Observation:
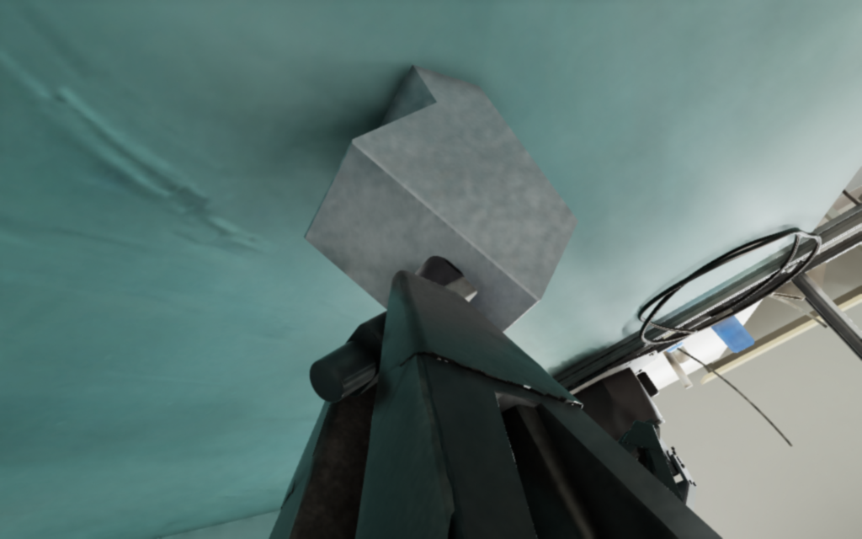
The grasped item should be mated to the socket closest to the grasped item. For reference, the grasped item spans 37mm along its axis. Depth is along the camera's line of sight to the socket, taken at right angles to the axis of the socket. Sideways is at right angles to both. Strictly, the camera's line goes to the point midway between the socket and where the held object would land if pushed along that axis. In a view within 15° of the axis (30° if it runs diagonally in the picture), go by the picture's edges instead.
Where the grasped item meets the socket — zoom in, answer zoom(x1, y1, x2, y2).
zoom(220, 140, 590, 510)
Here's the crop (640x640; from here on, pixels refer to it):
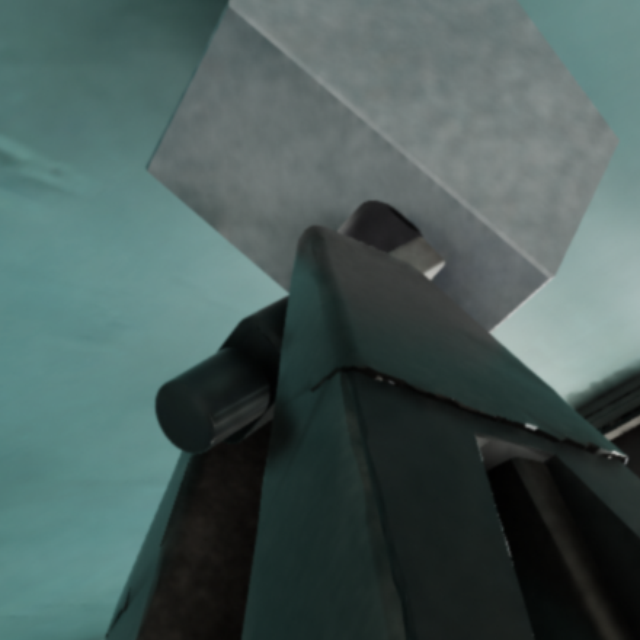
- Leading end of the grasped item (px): (403, 281)
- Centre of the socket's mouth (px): (367, 259)
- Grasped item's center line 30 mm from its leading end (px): (238, 384)
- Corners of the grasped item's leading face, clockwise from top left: (419, 234), (446, 262), (389, 325), (364, 298)
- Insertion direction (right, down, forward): [0.43, -0.46, 0.78]
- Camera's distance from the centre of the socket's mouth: 10.0 cm
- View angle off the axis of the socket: 41°
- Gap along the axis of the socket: 3 mm
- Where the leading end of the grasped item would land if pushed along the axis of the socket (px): (413, 268)

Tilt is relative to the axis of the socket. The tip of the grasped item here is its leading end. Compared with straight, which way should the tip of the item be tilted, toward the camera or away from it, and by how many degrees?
Toward the camera, 7°

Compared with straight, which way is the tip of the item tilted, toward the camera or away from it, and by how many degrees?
Away from the camera, 7°

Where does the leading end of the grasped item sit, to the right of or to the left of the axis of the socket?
Right

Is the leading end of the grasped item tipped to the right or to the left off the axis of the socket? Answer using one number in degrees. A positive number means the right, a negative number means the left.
12

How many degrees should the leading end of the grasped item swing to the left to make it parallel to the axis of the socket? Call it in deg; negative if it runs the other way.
12

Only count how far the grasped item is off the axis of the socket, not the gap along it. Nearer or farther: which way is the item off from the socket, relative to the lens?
Nearer

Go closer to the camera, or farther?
Farther.

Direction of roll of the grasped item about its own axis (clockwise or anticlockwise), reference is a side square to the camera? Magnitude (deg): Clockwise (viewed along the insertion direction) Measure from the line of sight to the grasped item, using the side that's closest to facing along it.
Anticlockwise, 14°

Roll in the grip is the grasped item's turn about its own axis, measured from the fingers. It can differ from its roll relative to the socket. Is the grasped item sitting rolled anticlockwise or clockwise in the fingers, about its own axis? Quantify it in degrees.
Anticlockwise, 1°
